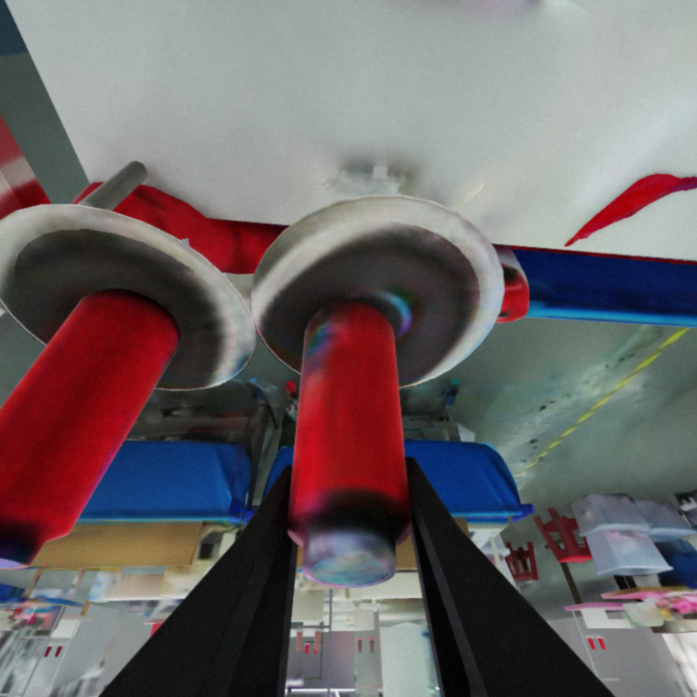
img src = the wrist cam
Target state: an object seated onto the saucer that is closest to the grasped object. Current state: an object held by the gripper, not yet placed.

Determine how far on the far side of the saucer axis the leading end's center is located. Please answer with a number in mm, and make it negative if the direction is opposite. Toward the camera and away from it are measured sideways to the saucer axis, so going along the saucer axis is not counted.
5.1
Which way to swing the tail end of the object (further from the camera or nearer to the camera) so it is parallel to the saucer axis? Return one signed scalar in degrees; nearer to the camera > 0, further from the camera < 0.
-10
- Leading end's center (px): (349,336)
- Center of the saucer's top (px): (375,319)
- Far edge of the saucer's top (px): (376,390)
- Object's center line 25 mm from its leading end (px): (349,366)
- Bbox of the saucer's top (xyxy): [251, 193, 503, 390]
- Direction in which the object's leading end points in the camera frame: [0.00, -0.60, 0.80]
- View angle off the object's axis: 35°
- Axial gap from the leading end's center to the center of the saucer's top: 6.9 mm
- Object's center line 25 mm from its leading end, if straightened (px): (349,372)
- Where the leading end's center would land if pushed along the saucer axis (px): (349,327)
